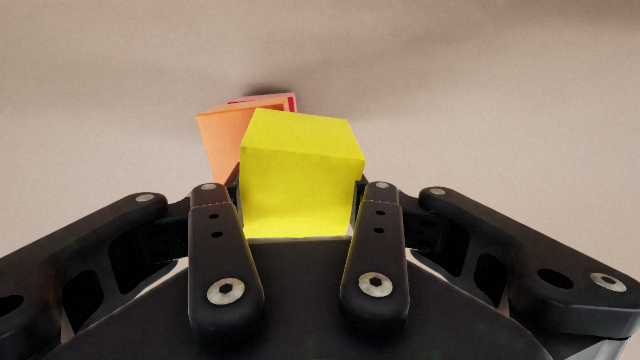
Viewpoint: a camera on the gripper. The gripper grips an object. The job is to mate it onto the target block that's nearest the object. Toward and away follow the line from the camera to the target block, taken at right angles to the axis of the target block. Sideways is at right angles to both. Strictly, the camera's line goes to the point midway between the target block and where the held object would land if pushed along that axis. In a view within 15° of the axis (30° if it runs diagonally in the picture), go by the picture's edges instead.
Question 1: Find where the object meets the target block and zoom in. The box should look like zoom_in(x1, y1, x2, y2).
zoom_in(100, 0, 400, 300)
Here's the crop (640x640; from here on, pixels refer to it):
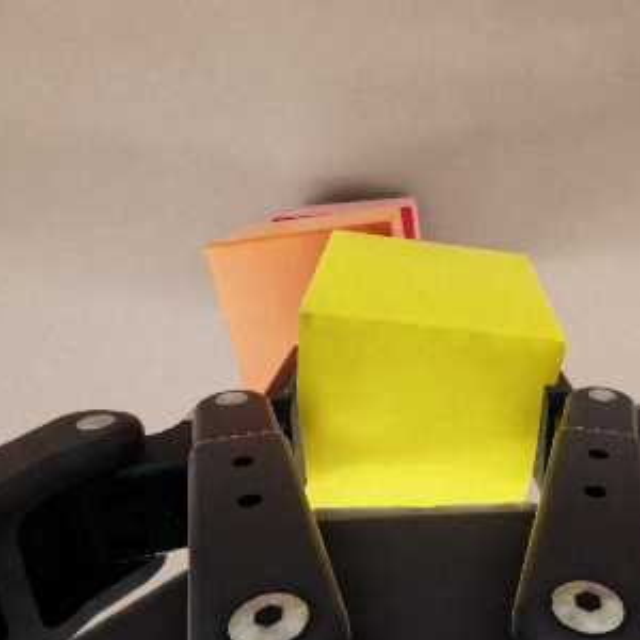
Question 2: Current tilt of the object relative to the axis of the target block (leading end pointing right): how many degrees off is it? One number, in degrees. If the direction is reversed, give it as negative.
-3.9
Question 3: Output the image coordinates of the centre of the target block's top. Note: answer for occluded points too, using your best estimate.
(317, 323)
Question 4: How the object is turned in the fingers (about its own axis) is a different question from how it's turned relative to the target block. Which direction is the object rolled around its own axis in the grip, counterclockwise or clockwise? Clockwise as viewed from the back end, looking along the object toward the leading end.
clockwise
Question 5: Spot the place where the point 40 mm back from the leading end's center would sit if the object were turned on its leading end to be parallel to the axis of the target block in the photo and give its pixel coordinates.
(419, 383)
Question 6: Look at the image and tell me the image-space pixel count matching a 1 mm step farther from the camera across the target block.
3.4
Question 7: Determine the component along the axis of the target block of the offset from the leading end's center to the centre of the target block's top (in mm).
6.2 mm
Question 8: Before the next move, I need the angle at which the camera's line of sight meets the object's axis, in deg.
25.8°
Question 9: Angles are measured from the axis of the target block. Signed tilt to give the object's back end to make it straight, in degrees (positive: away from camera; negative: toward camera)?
-8.9°
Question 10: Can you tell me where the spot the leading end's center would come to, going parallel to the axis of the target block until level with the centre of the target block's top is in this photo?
(421, 323)
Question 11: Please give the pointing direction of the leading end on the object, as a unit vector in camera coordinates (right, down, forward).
[-0.07, -0.52, 0.85]
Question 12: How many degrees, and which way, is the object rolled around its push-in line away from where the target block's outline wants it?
15.4° clockwise.
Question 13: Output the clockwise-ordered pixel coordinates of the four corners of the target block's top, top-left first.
(201, 245), (391, 219), (420, 393), (251, 417)
